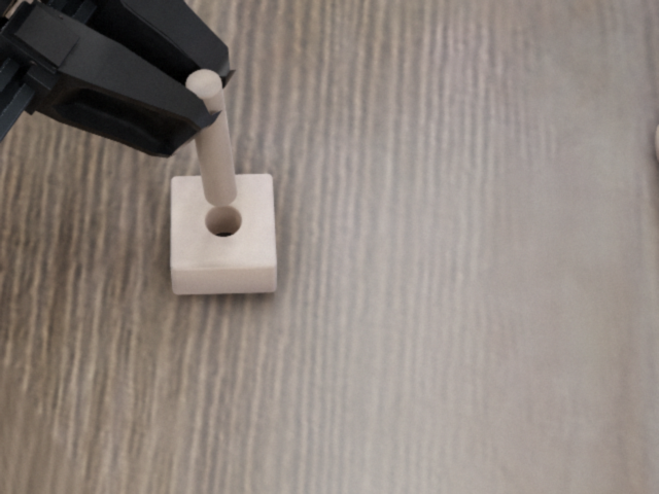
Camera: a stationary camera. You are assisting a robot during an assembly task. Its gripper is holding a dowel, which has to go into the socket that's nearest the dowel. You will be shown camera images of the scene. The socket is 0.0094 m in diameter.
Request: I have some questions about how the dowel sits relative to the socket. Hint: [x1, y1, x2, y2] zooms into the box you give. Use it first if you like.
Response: [130, 90, 300, 260]
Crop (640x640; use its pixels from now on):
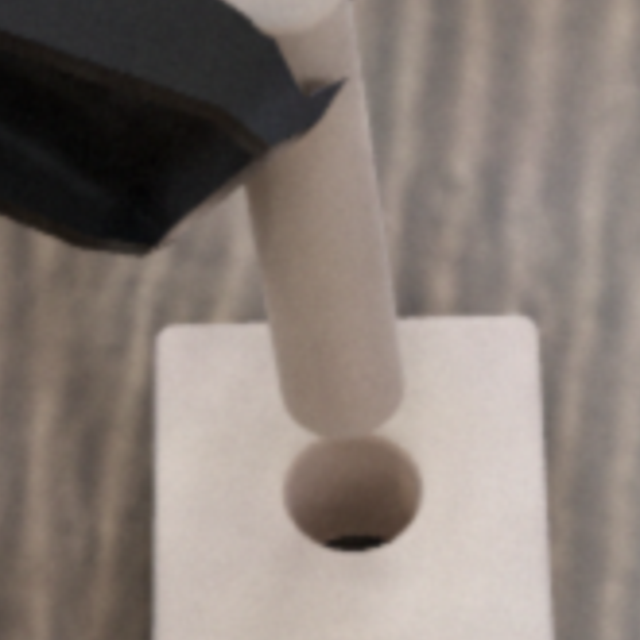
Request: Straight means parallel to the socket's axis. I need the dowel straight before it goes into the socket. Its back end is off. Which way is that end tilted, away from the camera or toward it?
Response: Away from the camera.
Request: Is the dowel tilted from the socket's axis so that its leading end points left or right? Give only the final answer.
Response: right
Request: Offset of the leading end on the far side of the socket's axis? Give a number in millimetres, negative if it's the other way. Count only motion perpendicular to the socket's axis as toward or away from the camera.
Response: -0.2
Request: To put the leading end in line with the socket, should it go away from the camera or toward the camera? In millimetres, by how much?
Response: away, 0.2 mm
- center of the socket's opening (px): (352,488)
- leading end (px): (342,387)
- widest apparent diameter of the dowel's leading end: 126 px
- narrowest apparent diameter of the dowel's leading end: 104 px
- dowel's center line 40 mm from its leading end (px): (299,59)
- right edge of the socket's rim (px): (421,486)
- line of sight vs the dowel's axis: 33°
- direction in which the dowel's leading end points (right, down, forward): [0.02, 0.52, 0.85]
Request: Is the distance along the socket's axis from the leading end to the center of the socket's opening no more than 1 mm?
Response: no
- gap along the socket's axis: 14.6 mm
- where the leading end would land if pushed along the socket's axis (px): (347,491)
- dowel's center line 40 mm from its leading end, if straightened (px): (330,74)
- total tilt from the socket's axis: 3°
